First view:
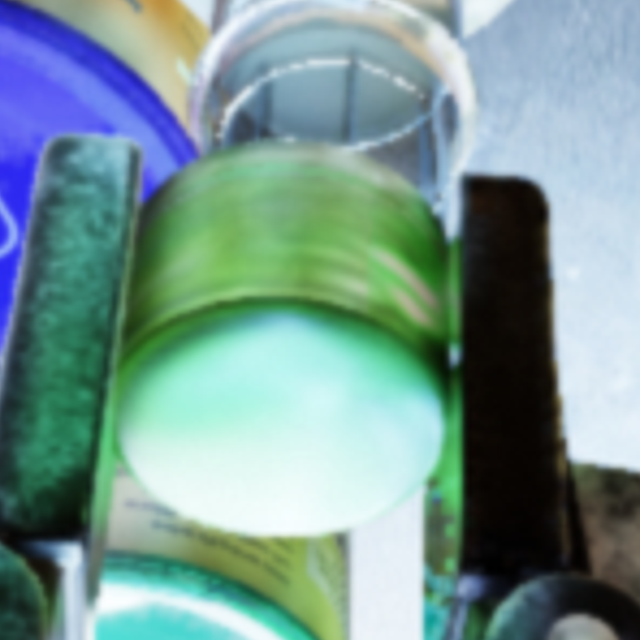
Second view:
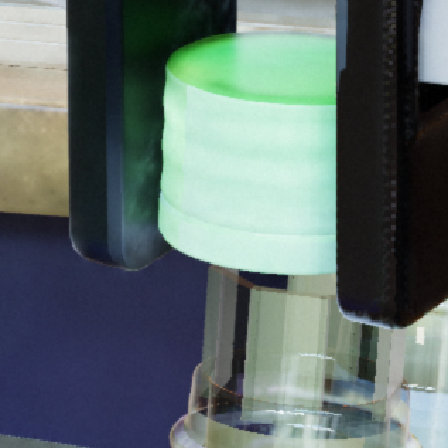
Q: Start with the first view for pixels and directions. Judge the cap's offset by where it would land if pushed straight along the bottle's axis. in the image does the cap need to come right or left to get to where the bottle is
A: right

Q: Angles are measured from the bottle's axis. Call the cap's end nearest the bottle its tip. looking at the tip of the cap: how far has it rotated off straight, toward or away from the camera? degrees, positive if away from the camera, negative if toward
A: -4.0°

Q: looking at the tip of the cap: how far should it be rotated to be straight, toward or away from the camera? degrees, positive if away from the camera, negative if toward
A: +4.0°

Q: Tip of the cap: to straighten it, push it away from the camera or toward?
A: Away
